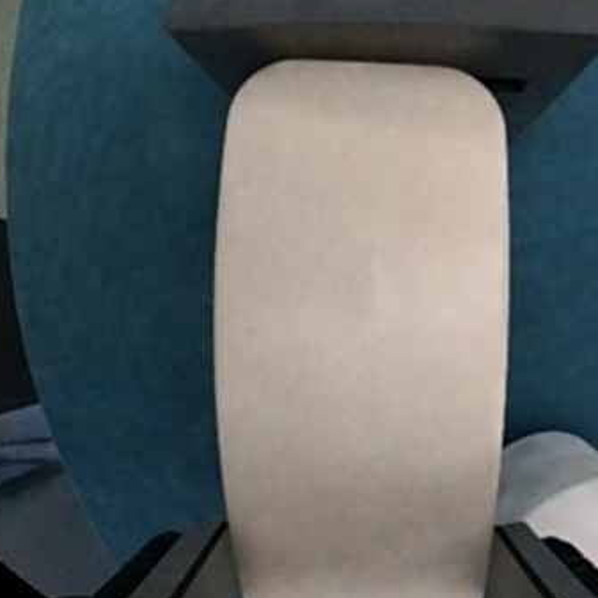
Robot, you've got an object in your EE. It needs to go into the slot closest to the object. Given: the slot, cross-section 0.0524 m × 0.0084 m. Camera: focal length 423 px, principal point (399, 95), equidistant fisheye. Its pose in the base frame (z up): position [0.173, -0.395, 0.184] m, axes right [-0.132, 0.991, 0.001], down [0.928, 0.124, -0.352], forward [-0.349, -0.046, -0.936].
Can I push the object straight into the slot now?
No. Roll the object 5° counterclockwise, as seen from its tail end. Shift the object 7.5 mm right and 9.7 mm to the far side. Then guide it straight in.

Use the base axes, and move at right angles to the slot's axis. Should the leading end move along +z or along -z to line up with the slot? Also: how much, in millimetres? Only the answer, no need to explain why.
10.0 mm -z

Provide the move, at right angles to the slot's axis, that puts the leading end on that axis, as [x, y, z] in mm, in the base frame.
[-0.9, 7.1, -10.0]

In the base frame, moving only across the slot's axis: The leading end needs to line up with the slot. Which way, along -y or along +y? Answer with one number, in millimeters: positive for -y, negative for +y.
-7.1

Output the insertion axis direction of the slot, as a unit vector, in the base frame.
[-0.99, -0.12, 0.00]

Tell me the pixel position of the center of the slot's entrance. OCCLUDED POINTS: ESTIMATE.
(406, 83)

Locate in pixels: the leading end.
(369, 65)

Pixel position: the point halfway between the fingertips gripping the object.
(362, 576)

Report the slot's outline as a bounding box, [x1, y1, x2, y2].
[279, 74, 533, 92]

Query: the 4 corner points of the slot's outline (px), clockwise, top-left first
(279, 74), (533, 78), (522, 92), (289, 89)

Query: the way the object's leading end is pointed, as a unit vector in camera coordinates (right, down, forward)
[0.02, -0.95, 0.32]

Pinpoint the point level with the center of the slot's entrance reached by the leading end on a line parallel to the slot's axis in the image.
(369, 63)
